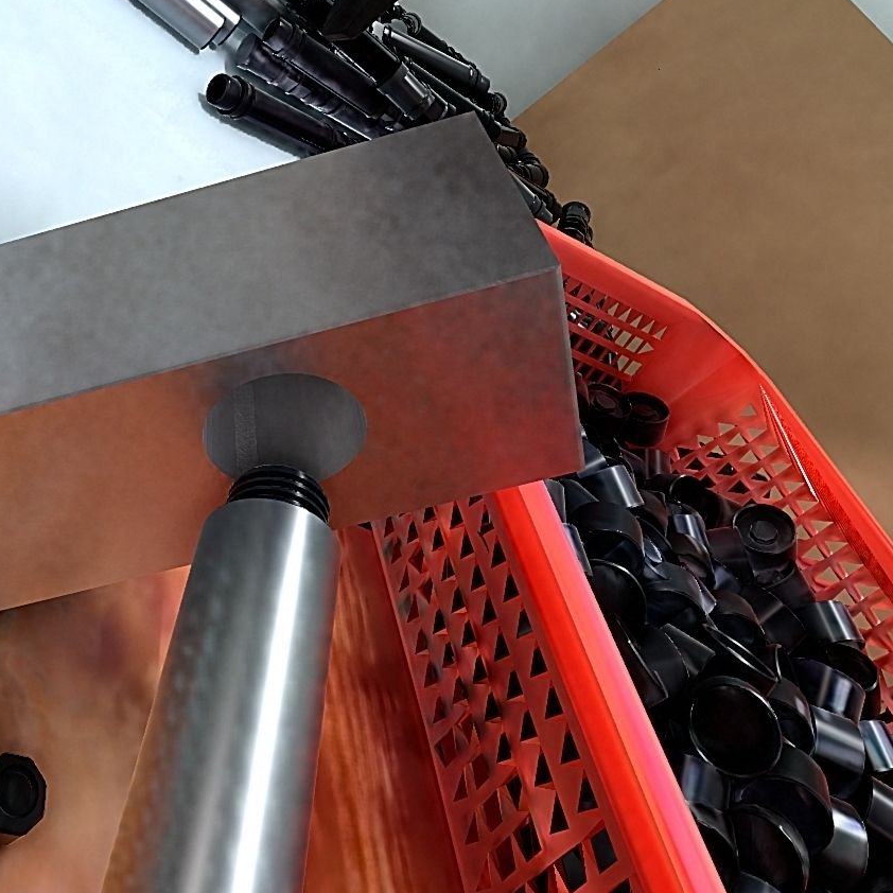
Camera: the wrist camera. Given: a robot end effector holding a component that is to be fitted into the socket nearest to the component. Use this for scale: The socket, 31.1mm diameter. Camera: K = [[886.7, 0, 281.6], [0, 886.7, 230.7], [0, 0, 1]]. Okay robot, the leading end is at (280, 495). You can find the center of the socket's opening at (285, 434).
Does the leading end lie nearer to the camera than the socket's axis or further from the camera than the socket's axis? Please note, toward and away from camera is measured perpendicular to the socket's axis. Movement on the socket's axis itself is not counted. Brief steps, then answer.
Leading end at (280, 495), socket at (285, 434)
Gap along the axis ≈ 4.7 mm
Pushed straight in, it lands at (278, 475)
Its miss has a component of 40.8 px further from the camera
Scale that way ≈ 3.55 px/mm
Offset = 40.8 / 3.55 = 11.5 mm
=> further

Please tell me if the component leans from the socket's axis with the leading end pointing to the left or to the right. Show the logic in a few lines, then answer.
Leading end at (280, 495)
50 mm back along its center line: (226, 769)
If it were straight, that would be at (306, 774)
The difference has a component of 78.6 px to the left
At about 6.93 px/mm, that's 78.6 / 6.93 = 11.3 mm
Its back end leans asin(11.3 / 50) = 13° that way, so its leading end points to the right
=> right

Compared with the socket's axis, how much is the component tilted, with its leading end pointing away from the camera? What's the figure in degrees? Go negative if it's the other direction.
2

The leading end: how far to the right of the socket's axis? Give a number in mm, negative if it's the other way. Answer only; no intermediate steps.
-2.0

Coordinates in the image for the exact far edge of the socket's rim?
(290, 488)

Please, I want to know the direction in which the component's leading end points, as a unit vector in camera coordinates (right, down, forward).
[0.15, -0.55, 0.82]
